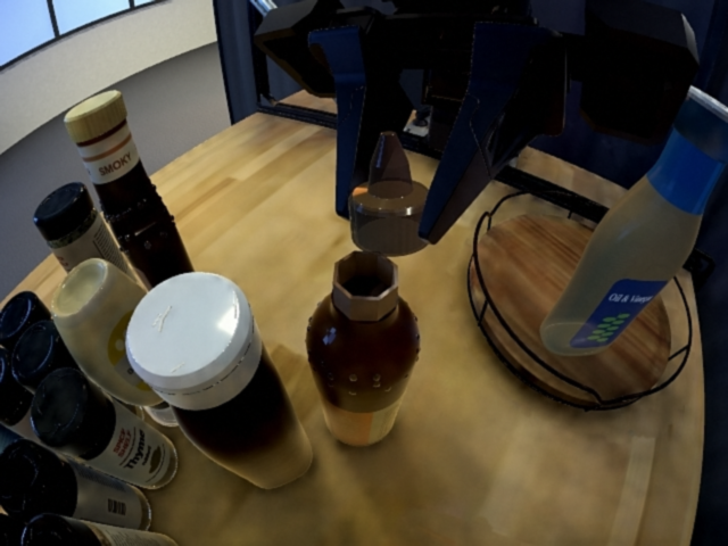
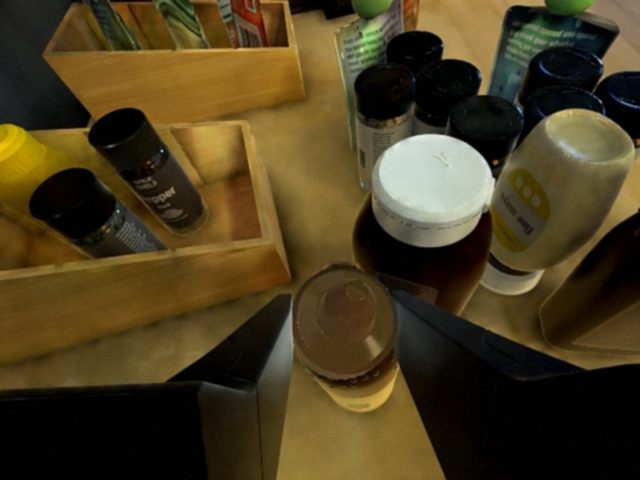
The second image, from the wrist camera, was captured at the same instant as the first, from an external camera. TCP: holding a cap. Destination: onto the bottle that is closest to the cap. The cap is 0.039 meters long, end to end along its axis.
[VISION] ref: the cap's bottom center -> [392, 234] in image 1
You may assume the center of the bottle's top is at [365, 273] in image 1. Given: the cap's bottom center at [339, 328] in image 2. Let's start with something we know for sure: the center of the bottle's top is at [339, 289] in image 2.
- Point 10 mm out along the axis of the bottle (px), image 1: [366, 254]
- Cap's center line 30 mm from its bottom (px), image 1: [389, 157]
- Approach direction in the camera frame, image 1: [-0.02, 0.66, 0.75]
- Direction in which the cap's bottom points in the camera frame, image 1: [0.07, 0.79, 0.61]
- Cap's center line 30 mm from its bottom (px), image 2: [351, 301]
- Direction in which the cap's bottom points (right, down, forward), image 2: [-0.05, 0.44, 0.90]
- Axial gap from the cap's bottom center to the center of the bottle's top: 7.3 mm
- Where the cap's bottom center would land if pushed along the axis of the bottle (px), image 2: [341, 335]
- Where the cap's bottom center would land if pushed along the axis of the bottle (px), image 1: [390, 248]

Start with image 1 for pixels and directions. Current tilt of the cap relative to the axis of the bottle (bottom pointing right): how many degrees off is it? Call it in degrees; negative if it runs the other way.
6

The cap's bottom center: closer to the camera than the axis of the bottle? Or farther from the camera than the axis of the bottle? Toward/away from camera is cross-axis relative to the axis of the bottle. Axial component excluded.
Farther

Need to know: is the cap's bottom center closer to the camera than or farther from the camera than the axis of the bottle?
Farther

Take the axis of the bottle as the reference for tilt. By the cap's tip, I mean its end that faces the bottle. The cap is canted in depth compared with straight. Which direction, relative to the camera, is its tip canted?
Toward the camera

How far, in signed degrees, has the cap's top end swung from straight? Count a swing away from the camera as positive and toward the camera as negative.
+11°

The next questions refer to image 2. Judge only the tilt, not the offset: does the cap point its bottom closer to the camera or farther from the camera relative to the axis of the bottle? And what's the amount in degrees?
Farther, 8°

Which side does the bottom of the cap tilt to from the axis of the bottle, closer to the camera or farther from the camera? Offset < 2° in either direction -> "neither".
Farther

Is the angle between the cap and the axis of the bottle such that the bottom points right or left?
Left

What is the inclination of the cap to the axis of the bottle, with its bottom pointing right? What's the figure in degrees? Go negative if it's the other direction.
-9
